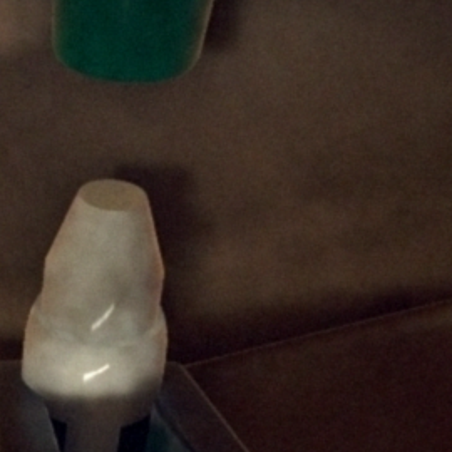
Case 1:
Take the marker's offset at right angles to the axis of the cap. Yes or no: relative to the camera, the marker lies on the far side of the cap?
No

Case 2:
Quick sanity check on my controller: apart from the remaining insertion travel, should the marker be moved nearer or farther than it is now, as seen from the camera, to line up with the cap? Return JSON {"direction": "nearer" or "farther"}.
{"direction": "farther"}

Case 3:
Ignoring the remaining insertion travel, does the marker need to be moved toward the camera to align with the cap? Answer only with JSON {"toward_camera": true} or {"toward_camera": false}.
{"toward_camera": false}

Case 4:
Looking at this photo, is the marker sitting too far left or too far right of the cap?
It's sitting too far right.

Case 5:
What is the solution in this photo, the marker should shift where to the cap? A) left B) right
A

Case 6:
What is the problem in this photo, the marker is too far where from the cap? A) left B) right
B

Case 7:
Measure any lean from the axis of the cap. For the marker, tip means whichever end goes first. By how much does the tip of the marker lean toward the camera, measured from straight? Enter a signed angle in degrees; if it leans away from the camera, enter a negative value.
-2.8°

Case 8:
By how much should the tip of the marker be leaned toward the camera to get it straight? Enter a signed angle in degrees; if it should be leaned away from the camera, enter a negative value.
2.8°
